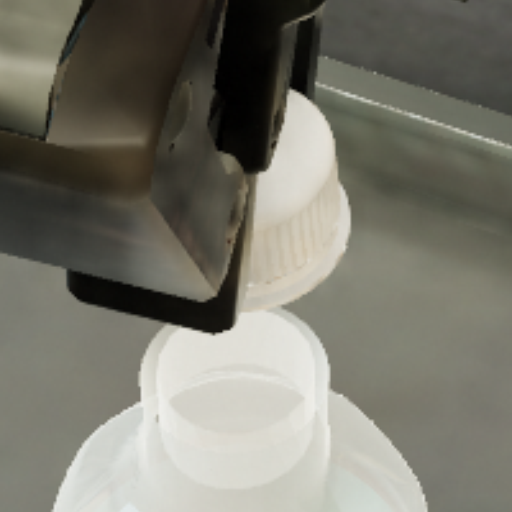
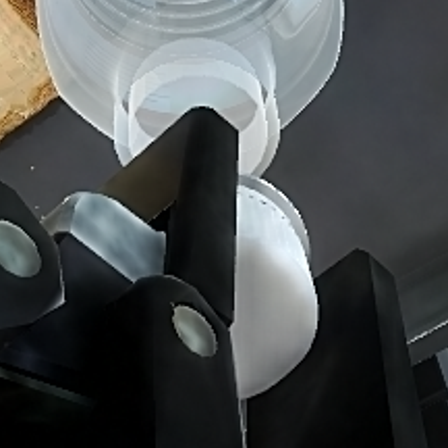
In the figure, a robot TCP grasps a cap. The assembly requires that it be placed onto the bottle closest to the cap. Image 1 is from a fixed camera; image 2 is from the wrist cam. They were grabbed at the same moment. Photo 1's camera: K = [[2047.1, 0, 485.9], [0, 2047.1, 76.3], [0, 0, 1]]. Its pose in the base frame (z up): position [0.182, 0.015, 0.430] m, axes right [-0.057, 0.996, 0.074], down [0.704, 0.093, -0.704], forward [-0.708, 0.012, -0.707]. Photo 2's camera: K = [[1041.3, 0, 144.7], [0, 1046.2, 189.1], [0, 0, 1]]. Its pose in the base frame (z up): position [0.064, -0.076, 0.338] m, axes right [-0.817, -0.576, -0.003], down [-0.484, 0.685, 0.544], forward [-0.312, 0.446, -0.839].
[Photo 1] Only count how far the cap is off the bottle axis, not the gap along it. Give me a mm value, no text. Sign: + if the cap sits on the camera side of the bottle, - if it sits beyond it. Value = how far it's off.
-1.3
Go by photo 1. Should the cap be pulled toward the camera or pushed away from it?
pulled
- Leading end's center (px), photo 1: (247, 229)
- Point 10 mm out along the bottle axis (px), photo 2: (200, 171)
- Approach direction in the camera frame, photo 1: [-0.07, 0.70, 0.71]
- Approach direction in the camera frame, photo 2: [0.00, -0.54, 0.84]
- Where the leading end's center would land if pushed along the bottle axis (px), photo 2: (200, 150)
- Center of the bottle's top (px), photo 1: (236, 367)
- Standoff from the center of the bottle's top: 28.2 mm
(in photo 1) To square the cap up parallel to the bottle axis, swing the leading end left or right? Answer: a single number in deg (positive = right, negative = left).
-5.7
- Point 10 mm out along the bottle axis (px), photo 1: (235, 323)
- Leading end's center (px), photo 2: (208, 256)
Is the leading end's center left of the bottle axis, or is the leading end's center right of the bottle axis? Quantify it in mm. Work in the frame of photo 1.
Right, 1.8 mm
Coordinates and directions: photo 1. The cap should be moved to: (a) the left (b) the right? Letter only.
a
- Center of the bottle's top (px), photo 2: (198, 138)
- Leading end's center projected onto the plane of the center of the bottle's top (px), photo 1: (248, 360)
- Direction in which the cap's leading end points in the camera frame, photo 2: [-0.01, -0.45, 0.89]
